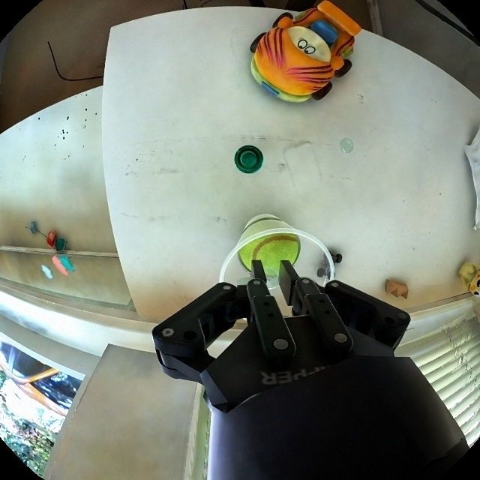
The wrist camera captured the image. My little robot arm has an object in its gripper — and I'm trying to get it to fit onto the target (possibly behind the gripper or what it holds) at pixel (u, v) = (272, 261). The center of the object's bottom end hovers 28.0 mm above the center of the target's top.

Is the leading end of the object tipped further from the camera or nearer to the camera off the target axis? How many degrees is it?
4.5 degrees further
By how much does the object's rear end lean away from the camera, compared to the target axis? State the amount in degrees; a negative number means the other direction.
-4.5
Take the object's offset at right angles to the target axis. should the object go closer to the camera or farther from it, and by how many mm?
farther from the camera, 3 mm
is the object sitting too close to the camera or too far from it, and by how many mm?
too close to the camera, 3 mm
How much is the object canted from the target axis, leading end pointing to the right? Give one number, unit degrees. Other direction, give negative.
-2.7
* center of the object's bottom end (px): x=268, y=276
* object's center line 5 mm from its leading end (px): x=269, y=279
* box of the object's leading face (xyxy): [256, 266, 280, 286]
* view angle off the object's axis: 30.3 degrees
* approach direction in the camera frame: [0.00, -0.41, 0.91]
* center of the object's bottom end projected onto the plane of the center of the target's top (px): x=265, y=260
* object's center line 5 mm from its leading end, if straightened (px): x=269, y=280
